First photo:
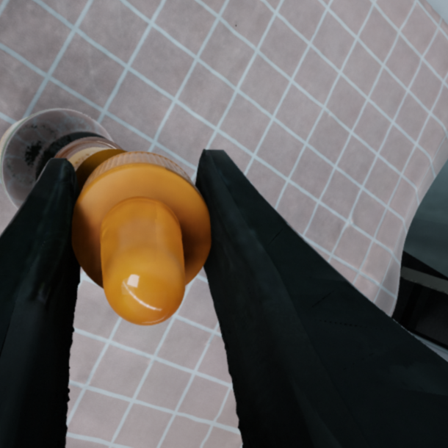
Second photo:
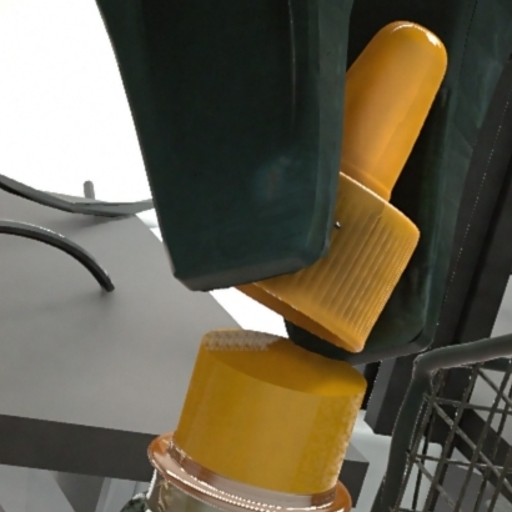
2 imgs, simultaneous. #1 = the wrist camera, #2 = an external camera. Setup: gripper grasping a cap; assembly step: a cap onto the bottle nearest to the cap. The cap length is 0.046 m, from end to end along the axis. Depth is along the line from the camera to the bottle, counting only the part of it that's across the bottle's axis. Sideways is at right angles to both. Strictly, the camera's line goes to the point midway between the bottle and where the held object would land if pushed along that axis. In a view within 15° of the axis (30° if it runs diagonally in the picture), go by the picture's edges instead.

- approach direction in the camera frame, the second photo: [-0.27, 0.92, 0.29]

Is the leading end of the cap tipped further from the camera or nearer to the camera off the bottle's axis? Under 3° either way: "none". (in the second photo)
nearer

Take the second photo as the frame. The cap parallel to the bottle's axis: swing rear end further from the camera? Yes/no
no
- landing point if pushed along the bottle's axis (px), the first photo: [125, 204]
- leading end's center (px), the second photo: [265, 299]

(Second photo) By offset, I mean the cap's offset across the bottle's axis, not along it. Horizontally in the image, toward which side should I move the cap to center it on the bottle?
The right.

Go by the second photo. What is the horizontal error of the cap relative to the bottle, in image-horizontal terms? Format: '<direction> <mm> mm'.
left 5 mm

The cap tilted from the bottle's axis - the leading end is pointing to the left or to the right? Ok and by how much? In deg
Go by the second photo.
left, 14°

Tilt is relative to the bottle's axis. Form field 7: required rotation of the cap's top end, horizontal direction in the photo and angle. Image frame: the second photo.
Left, 14°
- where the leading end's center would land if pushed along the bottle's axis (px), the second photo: [250, 353]
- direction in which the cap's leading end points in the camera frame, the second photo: [-0.51, 0.86, -0.04]
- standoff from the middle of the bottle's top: 9 mm
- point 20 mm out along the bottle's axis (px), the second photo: [322, 235]
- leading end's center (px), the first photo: [138, 210]

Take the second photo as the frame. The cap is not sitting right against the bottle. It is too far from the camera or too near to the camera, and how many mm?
Too near to the camera, by 1 mm.

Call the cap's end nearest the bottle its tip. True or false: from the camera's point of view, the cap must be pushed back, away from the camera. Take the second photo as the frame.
True
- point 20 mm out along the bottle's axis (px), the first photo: [142, 208]
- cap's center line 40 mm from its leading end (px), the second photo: [403, 65]
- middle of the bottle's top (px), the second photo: [284, 361]
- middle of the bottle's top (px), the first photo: [112, 193]
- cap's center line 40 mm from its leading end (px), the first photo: [142, 279]
